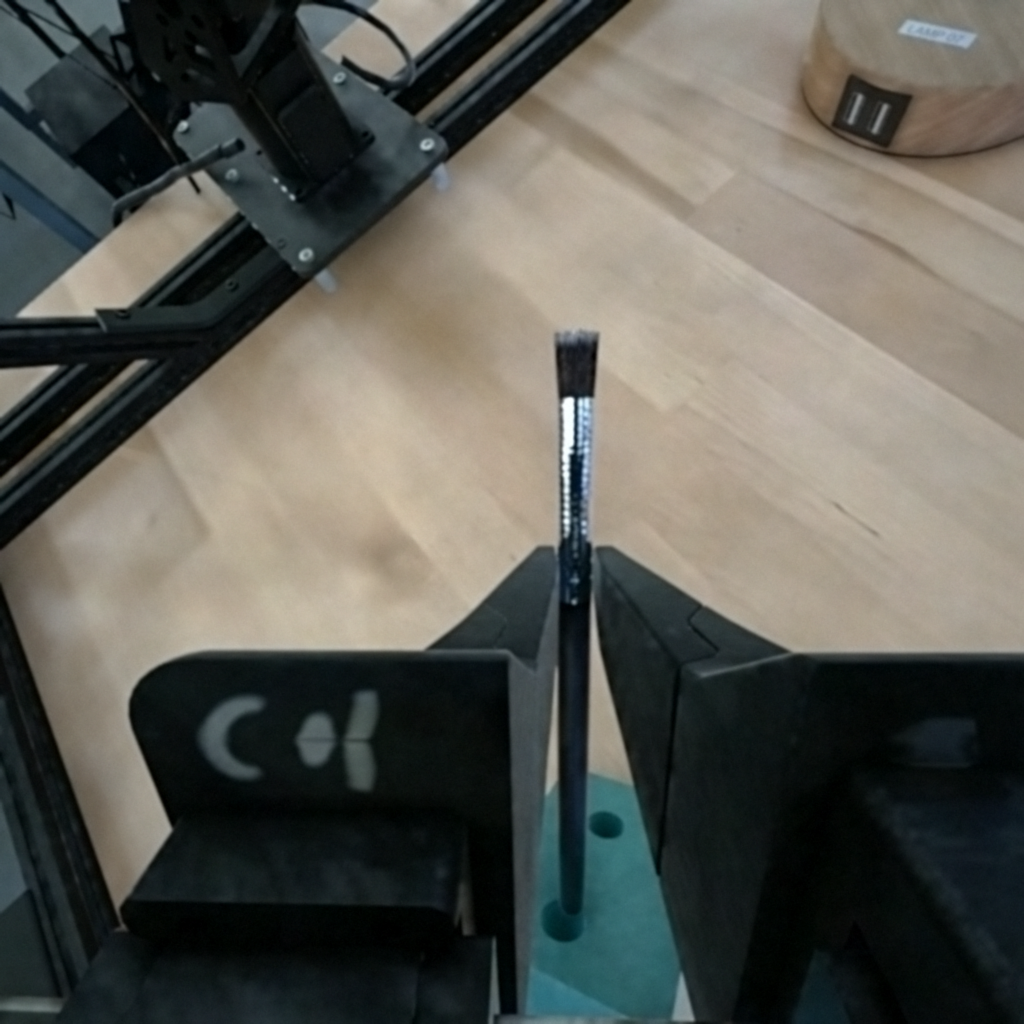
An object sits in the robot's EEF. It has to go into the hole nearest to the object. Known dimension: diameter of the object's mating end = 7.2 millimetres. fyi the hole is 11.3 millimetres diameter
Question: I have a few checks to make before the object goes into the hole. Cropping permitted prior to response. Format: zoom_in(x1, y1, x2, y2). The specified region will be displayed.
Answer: zoom_in(480, 810, 670, 1000)
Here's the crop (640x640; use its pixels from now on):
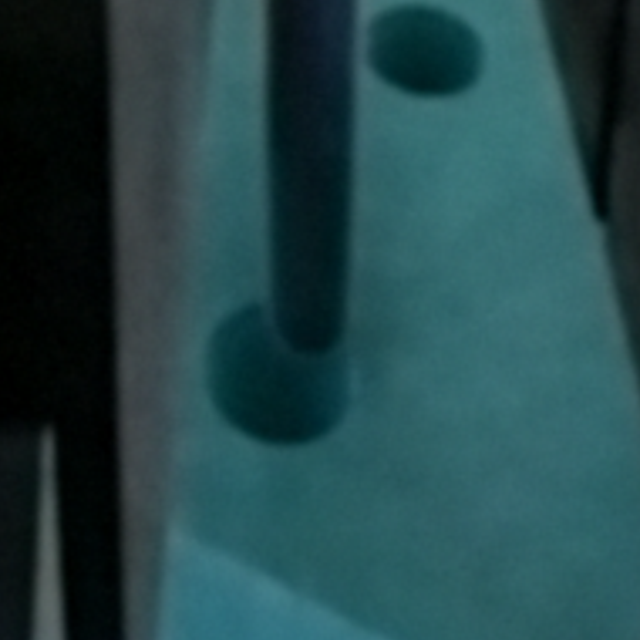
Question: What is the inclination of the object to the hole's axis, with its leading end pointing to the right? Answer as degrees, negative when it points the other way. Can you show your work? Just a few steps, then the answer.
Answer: Leading end at (308, 327)
20 mm back along its center line: (310, 103)
If it were straight, that would be at (311, 88)
The difference has a component of 1.2 px to the left
At about 13.96 px/mm, that's 1.2 / 13.96 = 0.1 mm
Its tail end leans asin(0.1 / 20) = 0° that way
Answer: 0
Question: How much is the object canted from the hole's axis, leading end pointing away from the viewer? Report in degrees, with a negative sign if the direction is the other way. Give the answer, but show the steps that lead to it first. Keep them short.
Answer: Leading end at (308, 327)
20 mm back along its center line: (310, 103)
If it were straight, that would be at (311, 88)
The difference has a component of 13.9 px toward the viewer
At about 10.81 px/mm, that's 13.9 / 10.81 = 1.3 mm
Its tail end leans asin(1.3 / 20) = 4° that way, so its leading end points away from the viewer
Answer: +4
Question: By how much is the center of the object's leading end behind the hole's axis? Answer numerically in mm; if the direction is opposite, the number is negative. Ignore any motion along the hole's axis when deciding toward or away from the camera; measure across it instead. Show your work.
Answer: Leading end at (308, 327), hole at (279, 370)
Gap along the axis ≈ 2.0 mm
Pushed straight in, it lands at (308, 350)
Its miss has a component of 23.1 px away from the viewer
Scale that way ≈ 12.57 px/mm
Offset = 23.1 / 12.57 = 1.8 mm
Answer: +1.8
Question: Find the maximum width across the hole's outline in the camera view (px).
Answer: 158 px
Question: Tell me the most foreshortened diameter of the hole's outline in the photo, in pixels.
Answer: 141 px
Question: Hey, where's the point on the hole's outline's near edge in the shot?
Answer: (277, 445)
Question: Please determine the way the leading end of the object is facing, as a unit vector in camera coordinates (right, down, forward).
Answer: [0.02, 0.98, 0.22]
